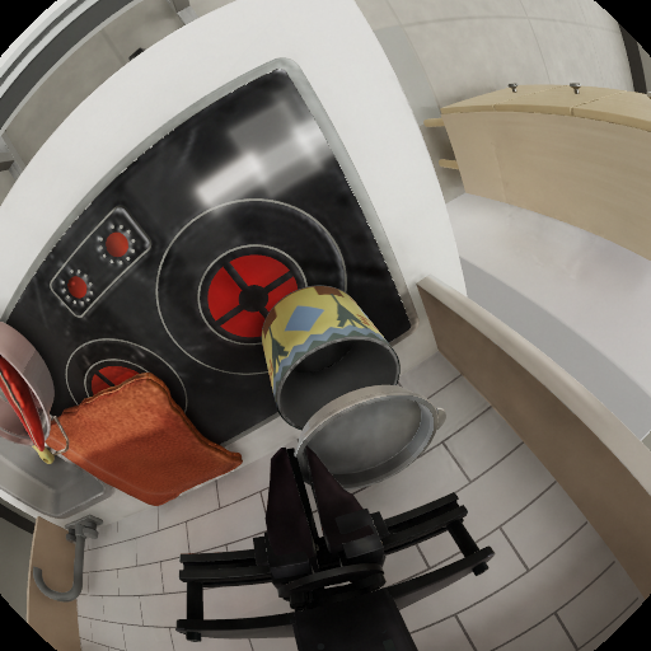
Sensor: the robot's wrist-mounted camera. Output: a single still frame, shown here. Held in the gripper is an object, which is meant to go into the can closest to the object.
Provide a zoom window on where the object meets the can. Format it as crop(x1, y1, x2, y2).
crop(240, 260, 490, 510)
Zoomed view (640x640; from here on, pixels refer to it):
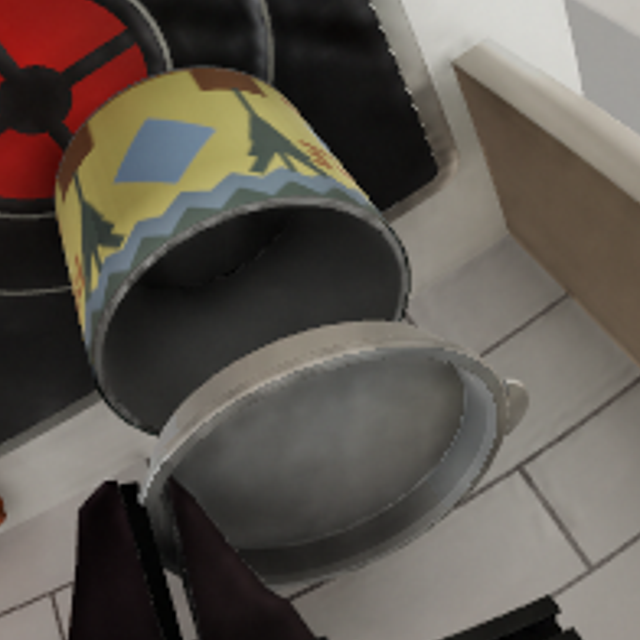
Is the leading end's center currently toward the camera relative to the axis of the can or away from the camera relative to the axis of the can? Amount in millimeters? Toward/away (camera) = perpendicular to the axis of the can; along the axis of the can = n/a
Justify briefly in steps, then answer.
Leading end at (315, 447), can at (259, 336)
Gap along the axis ≈ 23.1 mm
Pushed straight in, it lands at (270, 356)
Its miss has a component of 22.4 px away from the camera
Scale that way ≈ 3.33 px/mm
Offset = 22.4 / 3.33 = 6.7 mm
Answer: Away, 6.7 mm
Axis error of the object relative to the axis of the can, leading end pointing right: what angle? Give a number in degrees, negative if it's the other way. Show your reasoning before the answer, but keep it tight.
Leading end at (315, 447)
10 mm back along its center line: (335, 491)
If it were straight, that would be at (338, 492)
The difference has a component of 2.1 px left
At about 6.11 px/mm, that's 2.1 / 6.11 = 0.3 mm
Its tail end leans asin(0.3 / 10) = 2° that way, so its leading end points right
Answer: 2
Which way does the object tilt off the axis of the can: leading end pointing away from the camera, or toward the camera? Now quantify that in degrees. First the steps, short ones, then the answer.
If it were straight, the object would be seen about 59° from end-on
It's seen about 55° from end-on
Its tail end leans 59 - 55 = 4° toward the camera, so its leading end points away from the camera
Answer: Away, 4°
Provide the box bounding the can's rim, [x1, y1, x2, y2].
[104, 206, 400, 436]
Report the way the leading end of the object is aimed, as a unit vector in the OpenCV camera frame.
[-0.24, -0.47, 0.85]
